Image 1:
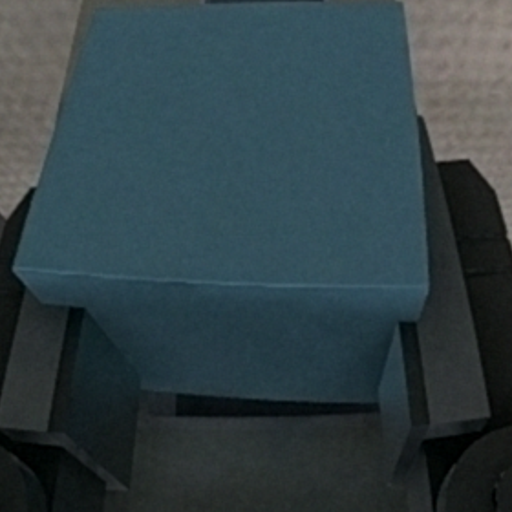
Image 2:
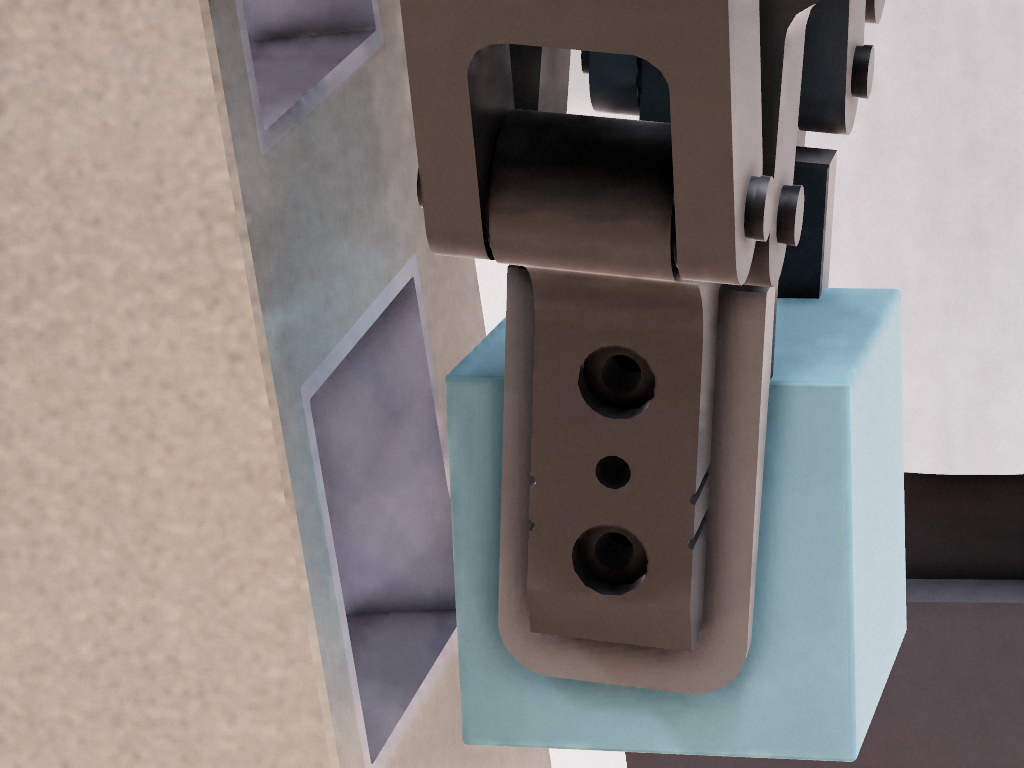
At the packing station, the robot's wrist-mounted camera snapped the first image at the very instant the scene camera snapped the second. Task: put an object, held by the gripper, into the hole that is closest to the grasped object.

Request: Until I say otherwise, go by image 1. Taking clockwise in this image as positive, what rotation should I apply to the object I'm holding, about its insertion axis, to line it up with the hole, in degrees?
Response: -4.4°

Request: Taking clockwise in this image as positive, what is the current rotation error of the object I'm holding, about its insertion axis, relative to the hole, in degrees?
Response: +4.4°

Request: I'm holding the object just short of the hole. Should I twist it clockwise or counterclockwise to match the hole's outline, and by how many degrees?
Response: Counterclockwise, 4.4 degrees.

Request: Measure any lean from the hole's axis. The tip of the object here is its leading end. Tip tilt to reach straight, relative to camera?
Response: 4.7° away from the camera.

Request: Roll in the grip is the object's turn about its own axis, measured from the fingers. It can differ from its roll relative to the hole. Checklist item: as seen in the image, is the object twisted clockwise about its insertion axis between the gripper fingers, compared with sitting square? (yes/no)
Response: Yes

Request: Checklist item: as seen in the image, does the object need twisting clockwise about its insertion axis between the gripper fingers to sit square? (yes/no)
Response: No

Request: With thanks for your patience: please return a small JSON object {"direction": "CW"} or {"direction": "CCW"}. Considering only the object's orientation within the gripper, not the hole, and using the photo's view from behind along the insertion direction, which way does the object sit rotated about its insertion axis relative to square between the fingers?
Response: {"direction": "CW"}
